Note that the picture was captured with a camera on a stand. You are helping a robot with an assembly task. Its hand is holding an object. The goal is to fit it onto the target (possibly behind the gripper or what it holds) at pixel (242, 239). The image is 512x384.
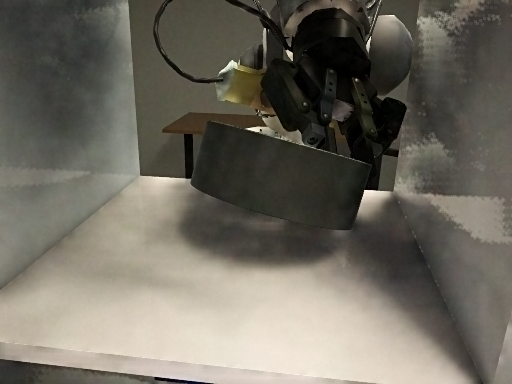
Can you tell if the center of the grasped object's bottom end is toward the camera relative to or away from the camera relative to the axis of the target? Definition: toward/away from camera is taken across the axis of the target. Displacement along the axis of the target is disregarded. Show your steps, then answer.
Bottom at (271, 203), target at (242, 239)
Gap along the axis ≈ 36.7 mm
Pushed straight on, it lands at (269, 246)
Its miss has a component of 6.3 px toward the camera
Scale that way ≈ 0.55 px/mm
Offset = 6.3 / 0.55 = 11.5 mm
Answer: toward

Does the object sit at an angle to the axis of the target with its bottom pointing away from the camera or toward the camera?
toward

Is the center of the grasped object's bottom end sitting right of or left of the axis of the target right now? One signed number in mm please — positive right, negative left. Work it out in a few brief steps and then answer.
Bottom at (271, 203), target at (242, 239)
Gap along the axis ≈ 36.7 mm
Pushed straight on, it lands at (269, 246)
Its miss has a component of 27.6 px right
Scale that way ≈ 1.23 px/mm
Offset = 27.6 / 1.23 = 22.4 mm
Answer: 22.4

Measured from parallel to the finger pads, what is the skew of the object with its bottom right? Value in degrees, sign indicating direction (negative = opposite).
1

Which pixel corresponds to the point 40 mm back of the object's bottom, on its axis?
(285, 153)

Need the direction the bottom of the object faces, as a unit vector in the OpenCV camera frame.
[-0.26, 0.96, 0.10]

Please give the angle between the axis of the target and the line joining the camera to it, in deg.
64 deg

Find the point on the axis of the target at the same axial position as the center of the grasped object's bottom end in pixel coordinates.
(242, 197)
